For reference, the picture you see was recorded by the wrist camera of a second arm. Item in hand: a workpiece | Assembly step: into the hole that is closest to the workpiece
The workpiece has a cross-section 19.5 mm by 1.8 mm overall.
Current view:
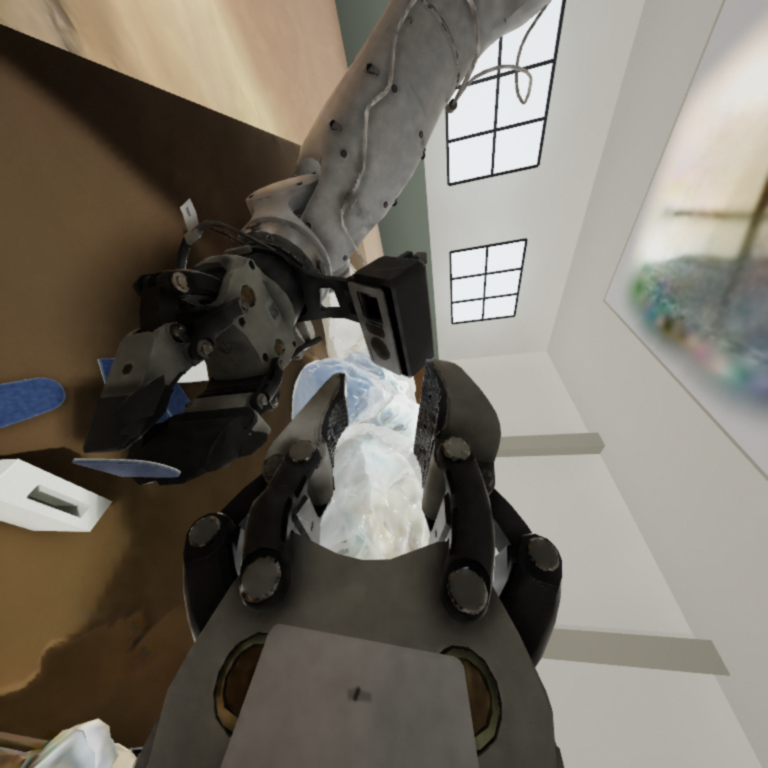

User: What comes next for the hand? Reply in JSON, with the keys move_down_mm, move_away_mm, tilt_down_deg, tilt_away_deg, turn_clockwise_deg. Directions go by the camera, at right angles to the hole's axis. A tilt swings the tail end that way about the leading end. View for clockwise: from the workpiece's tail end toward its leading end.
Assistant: {"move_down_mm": 13.3, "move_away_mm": 7.4, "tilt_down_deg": -2, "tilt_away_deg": 1, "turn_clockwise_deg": 11}

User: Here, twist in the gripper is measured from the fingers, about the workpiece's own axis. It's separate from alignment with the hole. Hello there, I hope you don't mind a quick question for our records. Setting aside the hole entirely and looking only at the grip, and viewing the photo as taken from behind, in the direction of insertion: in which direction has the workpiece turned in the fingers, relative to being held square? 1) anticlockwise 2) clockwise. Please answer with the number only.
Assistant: 1

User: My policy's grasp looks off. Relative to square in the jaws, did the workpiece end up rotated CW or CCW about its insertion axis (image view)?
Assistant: CCW

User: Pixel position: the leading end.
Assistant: [99, 468]

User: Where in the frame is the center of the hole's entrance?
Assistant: [60, 502]

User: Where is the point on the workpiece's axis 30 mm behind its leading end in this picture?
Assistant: [157, 469]

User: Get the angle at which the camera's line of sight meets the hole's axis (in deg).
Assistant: 31°

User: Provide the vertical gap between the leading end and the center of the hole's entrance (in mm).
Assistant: 26.7 mm

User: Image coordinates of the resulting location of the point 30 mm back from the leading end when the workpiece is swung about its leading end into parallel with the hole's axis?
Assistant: [159, 466]

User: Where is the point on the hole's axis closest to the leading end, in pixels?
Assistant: [109, 501]

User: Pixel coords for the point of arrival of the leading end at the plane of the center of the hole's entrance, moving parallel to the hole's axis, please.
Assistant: [49, 469]
